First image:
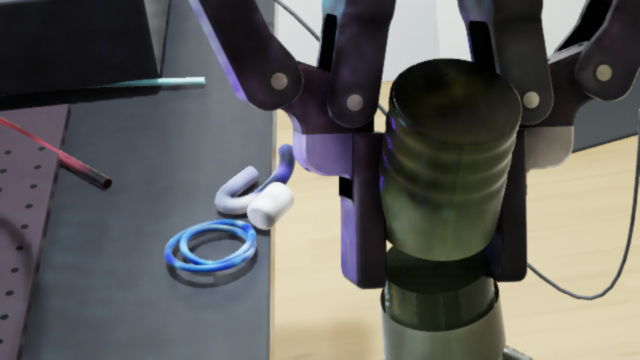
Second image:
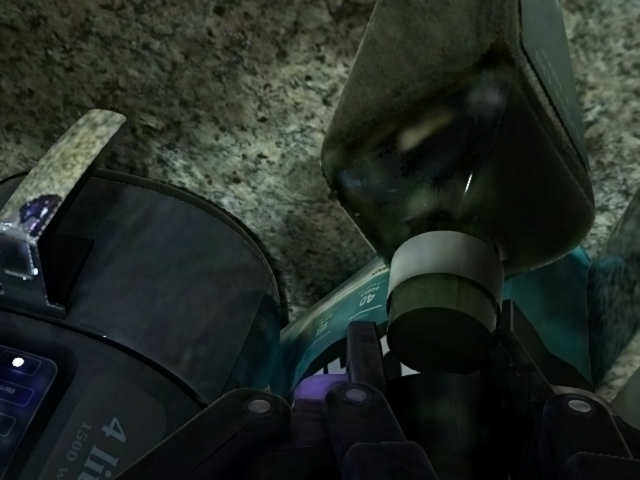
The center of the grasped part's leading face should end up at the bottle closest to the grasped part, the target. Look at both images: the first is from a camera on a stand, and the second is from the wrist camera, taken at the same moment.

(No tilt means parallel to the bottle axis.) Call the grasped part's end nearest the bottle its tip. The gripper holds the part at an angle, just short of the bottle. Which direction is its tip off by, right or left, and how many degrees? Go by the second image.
Left, 8 degrees
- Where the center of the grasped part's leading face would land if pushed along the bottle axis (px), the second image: (439,349)
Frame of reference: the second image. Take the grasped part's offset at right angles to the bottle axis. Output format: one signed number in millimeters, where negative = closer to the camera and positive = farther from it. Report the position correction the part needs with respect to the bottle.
-2.2
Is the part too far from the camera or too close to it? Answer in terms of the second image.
Too far from the camera, by 2.2 mm.
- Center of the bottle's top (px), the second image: (439,343)
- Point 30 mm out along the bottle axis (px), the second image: (429,448)
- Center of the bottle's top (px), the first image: (436,261)
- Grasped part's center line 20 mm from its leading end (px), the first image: (445,155)
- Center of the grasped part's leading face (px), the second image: (434,398)
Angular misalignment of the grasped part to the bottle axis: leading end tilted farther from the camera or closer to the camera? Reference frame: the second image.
Closer
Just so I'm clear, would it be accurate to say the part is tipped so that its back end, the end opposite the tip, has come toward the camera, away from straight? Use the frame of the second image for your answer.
No
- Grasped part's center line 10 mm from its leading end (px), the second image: (437,440)
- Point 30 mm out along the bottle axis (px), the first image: (425,160)
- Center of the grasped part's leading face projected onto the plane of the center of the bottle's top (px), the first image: (439,265)
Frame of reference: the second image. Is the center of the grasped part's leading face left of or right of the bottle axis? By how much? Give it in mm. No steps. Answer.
0.1 mm right
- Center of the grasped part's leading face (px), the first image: (434,215)
